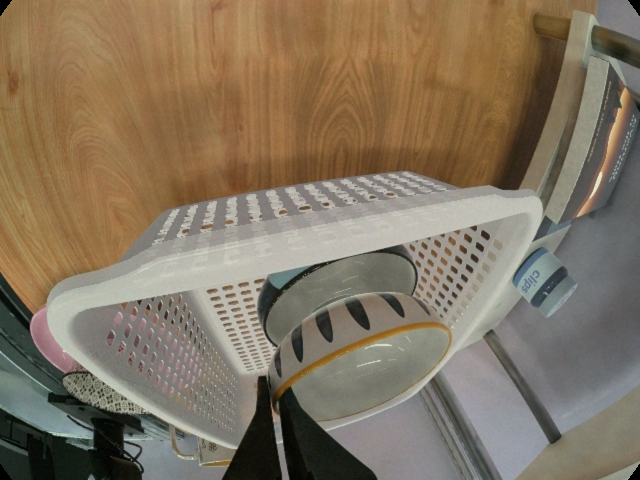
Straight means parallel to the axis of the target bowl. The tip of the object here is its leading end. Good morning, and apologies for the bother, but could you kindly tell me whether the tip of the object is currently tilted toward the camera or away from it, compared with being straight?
Away

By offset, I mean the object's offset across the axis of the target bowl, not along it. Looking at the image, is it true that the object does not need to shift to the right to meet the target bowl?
No

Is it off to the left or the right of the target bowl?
left
